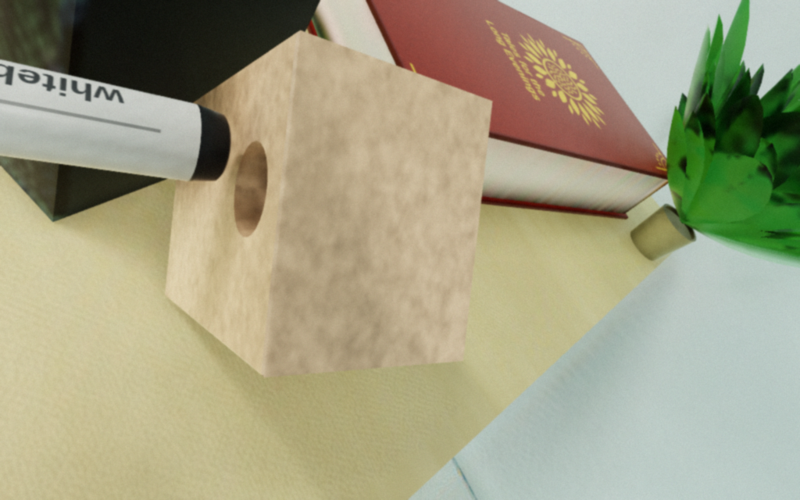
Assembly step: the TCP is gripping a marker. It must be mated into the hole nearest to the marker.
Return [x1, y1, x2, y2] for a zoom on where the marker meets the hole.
[0, 0, 410, 410]
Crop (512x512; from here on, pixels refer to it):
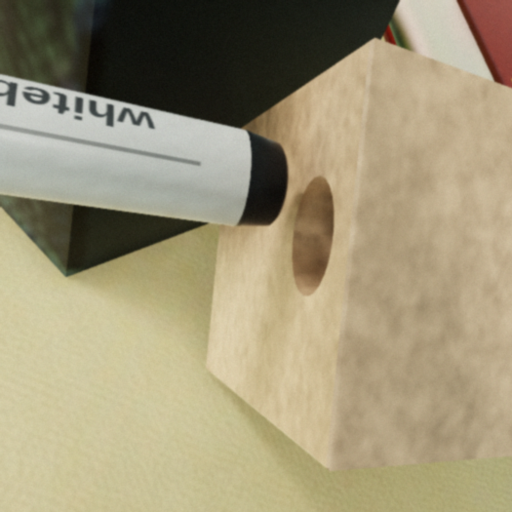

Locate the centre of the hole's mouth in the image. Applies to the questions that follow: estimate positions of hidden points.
[311, 236]

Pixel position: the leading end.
[277, 185]

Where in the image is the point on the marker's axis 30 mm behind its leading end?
[68, 147]

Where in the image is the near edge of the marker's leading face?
[290, 186]

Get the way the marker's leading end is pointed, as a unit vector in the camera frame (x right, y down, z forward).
[0.80, 0.06, 0.60]

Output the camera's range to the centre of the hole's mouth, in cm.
11.1 cm

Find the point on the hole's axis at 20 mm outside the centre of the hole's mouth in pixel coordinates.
[183, 217]

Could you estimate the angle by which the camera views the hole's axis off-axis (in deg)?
72°

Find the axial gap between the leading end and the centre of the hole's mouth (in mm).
5 mm

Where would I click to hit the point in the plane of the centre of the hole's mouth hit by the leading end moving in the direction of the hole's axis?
[305, 190]

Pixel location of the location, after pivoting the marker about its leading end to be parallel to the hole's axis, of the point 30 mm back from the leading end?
[68, 144]

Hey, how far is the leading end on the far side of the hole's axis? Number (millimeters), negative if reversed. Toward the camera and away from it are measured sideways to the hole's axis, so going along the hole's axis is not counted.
7

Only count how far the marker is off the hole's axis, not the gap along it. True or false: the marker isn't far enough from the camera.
False

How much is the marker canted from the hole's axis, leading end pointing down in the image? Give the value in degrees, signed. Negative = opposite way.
-1
